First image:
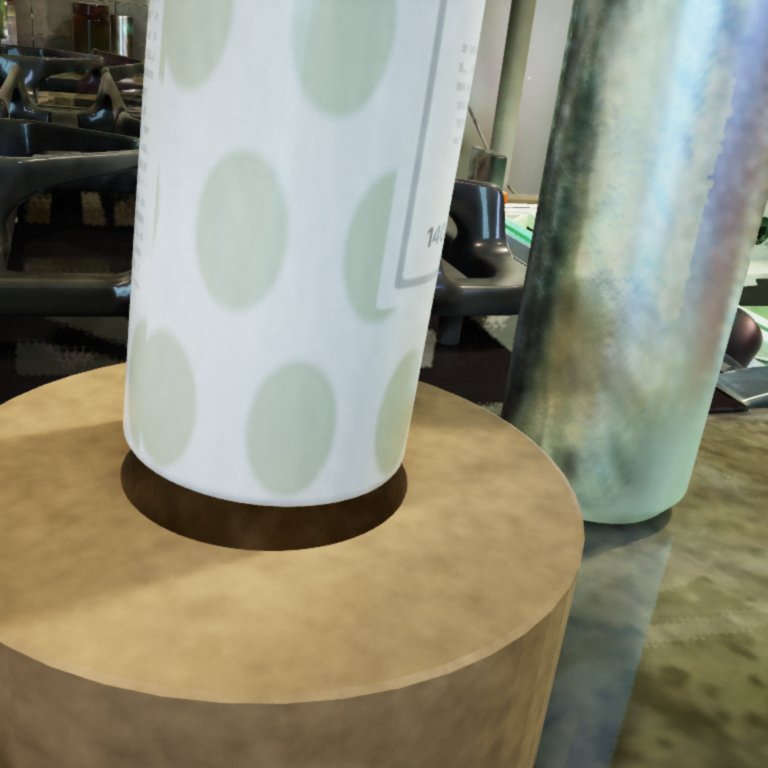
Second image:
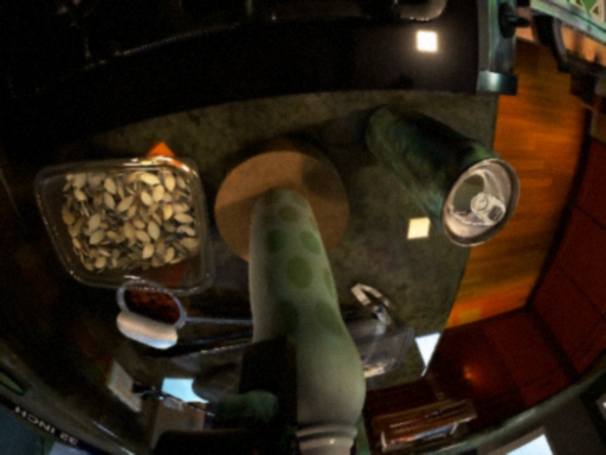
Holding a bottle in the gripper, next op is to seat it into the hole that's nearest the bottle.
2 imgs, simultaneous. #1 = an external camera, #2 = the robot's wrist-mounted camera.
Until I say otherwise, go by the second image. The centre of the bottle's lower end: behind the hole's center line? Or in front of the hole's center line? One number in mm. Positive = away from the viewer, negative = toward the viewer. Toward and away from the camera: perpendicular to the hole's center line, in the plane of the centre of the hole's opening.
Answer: -3
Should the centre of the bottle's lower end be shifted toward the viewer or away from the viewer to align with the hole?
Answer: away
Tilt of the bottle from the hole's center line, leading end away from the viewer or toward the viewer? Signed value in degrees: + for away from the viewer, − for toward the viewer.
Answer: 1
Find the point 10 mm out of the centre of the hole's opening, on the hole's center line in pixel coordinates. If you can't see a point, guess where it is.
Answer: [282, 223]
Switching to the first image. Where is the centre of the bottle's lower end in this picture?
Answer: [266, 442]
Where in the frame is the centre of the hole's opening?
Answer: [267, 469]
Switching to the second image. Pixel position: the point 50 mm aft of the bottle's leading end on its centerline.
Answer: [286, 249]
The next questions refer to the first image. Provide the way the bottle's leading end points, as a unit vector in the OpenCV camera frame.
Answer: [-0.16, 0.92, 0.36]
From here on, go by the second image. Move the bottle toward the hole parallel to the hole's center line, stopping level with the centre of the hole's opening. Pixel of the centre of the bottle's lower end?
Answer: [281, 214]
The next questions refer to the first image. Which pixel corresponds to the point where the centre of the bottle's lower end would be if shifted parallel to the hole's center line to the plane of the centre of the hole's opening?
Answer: [265, 461]
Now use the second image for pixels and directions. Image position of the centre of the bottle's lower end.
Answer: [281, 216]
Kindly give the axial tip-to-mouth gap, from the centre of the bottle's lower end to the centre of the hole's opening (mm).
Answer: 4 mm
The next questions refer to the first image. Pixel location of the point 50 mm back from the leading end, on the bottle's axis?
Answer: [297, 179]
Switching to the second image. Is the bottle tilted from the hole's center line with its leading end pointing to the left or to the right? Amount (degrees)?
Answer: left, 3°
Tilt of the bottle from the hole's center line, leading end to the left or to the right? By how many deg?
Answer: left, 3°
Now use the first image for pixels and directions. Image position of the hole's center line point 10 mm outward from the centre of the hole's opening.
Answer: [270, 422]
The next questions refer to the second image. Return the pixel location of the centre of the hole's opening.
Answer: [281, 217]
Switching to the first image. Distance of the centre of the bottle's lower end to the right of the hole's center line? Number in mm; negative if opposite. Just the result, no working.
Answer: -1
